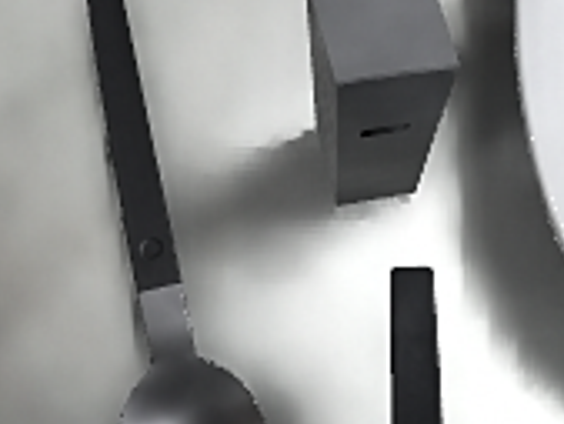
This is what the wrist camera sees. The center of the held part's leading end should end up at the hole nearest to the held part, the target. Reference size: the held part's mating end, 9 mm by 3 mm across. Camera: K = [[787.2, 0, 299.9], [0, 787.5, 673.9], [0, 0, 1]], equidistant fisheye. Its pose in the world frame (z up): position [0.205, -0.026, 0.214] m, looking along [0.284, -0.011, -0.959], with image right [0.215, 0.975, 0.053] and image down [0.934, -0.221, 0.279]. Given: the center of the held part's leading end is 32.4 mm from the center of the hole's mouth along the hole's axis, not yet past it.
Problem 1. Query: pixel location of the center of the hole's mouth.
(384, 130)

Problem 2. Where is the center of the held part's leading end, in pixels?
(411, 266)

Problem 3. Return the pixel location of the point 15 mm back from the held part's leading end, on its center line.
(414, 339)

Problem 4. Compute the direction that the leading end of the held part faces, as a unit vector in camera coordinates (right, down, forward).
[-0.03, -0.96, -0.26]

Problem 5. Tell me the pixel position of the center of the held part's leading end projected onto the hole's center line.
(420, 270)

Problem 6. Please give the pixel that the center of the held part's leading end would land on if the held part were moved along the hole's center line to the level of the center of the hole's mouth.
(374, 121)

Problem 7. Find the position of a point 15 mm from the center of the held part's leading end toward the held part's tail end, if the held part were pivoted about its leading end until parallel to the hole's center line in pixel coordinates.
(428, 338)

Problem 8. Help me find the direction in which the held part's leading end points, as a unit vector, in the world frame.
[-0.98, 0.18, -0.02]

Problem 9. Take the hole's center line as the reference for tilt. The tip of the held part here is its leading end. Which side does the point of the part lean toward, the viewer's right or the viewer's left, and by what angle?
The viewer's right, 10°

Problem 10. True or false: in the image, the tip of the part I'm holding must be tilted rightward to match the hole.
False

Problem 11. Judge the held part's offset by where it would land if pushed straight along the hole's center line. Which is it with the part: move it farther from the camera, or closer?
Move it farther from the camera, 6.7 mm.

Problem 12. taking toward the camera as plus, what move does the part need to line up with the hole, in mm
-6.7 mm

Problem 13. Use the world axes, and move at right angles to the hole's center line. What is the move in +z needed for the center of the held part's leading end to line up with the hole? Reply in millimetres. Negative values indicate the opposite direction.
-6.1

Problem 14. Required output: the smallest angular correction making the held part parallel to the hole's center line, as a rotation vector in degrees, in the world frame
[0, 1, 11]

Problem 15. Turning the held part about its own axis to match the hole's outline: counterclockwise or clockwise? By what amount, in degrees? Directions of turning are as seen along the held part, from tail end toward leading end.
Unclear from this view: somewhere between 25° clockwise and 9° counterclockwise. A closer look or another angle would help.

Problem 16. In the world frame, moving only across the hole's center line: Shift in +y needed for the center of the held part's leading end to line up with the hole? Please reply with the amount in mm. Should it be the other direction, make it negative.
+3.2

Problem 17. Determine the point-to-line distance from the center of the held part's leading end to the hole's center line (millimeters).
6.9
